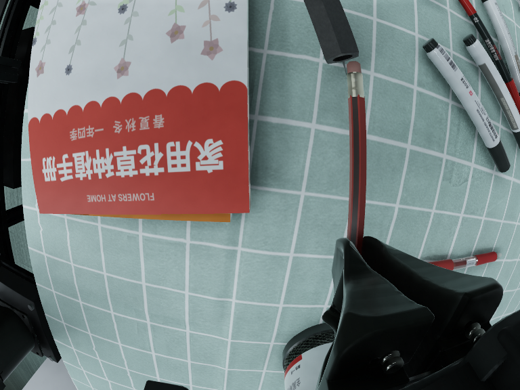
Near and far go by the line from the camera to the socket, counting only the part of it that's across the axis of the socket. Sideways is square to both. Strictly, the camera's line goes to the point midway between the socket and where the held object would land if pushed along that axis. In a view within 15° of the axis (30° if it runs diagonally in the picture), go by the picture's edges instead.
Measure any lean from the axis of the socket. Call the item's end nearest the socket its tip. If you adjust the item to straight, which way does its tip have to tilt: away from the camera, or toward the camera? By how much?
Toward the camera, 12 degrees
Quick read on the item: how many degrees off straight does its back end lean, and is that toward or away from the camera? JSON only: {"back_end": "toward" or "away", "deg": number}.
{"back_end": "toward", "deg": 12}
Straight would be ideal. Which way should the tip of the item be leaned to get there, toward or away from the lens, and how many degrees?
Toward the lens, 12°
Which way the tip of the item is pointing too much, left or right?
It points too much to the right.
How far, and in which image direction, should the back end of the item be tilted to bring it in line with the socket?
11° to the right
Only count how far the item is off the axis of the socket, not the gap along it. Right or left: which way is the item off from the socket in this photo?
It's off to the right.
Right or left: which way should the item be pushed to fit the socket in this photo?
It should be pushed to the left.
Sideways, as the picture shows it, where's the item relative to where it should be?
Too far right
